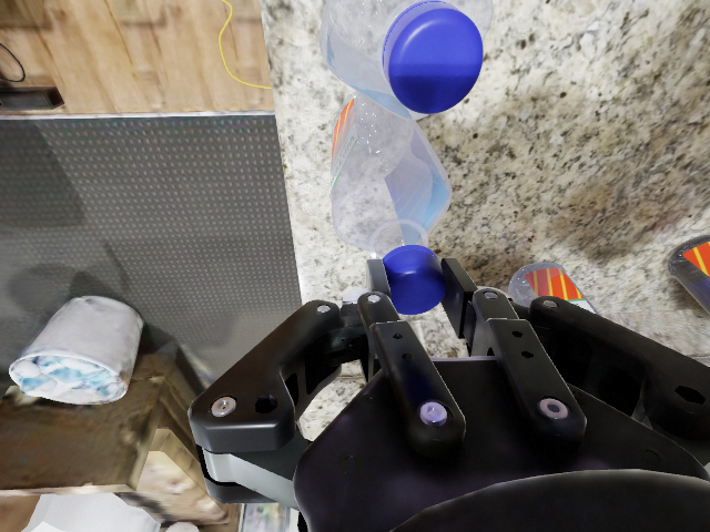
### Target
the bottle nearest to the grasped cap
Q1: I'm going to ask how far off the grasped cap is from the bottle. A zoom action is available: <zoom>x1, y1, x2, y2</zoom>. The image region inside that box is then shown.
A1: <zoom>340, 200, 460, 320</zoom>
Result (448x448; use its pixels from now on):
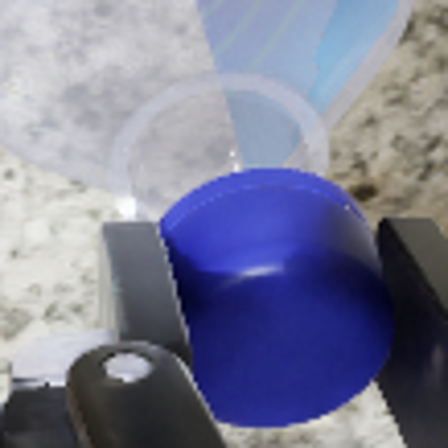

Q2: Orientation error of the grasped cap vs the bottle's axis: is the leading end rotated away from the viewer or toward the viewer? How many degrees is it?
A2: 5° away

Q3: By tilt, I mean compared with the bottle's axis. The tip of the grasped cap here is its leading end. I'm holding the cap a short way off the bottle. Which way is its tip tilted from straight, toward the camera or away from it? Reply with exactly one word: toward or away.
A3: away

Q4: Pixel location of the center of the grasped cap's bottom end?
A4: (256, 260)

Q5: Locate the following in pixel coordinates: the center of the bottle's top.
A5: (234, 233)

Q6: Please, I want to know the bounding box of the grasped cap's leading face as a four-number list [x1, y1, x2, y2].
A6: [142, 165, 372, 344]

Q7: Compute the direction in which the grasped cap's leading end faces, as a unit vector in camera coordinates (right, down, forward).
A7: [-0.03, -0.63, 0.78]

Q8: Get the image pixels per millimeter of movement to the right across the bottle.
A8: 7.4

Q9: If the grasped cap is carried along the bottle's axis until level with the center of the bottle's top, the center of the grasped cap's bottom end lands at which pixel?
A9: (248, 229)

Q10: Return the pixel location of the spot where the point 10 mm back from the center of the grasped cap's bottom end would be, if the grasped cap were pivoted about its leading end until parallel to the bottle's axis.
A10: (270, 314)

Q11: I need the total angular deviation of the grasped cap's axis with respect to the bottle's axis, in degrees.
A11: 5
